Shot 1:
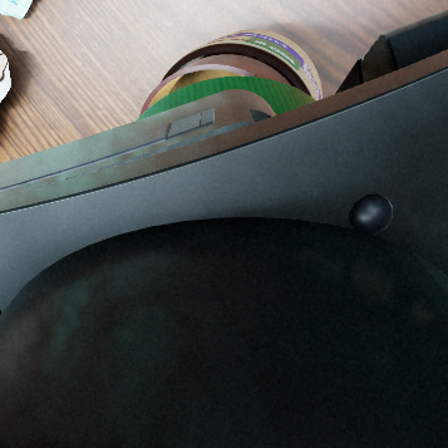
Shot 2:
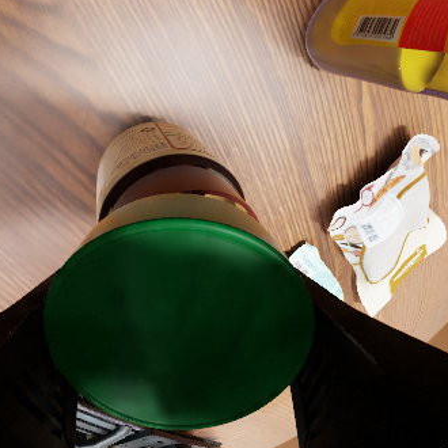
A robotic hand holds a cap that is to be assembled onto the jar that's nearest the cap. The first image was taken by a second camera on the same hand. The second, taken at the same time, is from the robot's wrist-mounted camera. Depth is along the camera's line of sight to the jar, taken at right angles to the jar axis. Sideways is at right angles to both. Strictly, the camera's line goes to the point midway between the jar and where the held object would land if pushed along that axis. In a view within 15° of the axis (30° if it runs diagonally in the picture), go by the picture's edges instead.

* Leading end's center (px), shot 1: (233, 182)
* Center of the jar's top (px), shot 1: (216, 149)
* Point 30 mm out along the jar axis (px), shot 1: (190, 186)
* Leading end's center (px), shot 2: (179, 303)
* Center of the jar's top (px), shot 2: (190, 261)
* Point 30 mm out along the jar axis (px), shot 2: (217, 321)
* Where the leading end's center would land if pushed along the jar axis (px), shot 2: (163, 257)
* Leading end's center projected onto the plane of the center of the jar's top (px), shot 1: (248, 154)
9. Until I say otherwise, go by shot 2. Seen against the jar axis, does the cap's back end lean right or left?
Left
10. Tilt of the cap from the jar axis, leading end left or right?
Right
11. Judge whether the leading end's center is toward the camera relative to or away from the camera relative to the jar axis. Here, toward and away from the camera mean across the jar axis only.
Toward
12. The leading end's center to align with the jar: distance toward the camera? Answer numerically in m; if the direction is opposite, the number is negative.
-0.007
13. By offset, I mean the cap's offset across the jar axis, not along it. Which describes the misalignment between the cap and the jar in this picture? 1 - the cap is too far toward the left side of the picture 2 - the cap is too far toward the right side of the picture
1
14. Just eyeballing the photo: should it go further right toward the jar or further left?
It should go further right.
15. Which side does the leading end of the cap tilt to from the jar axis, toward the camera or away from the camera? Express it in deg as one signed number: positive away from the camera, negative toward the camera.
20
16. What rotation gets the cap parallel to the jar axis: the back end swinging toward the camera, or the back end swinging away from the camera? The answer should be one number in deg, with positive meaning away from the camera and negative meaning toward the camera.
20
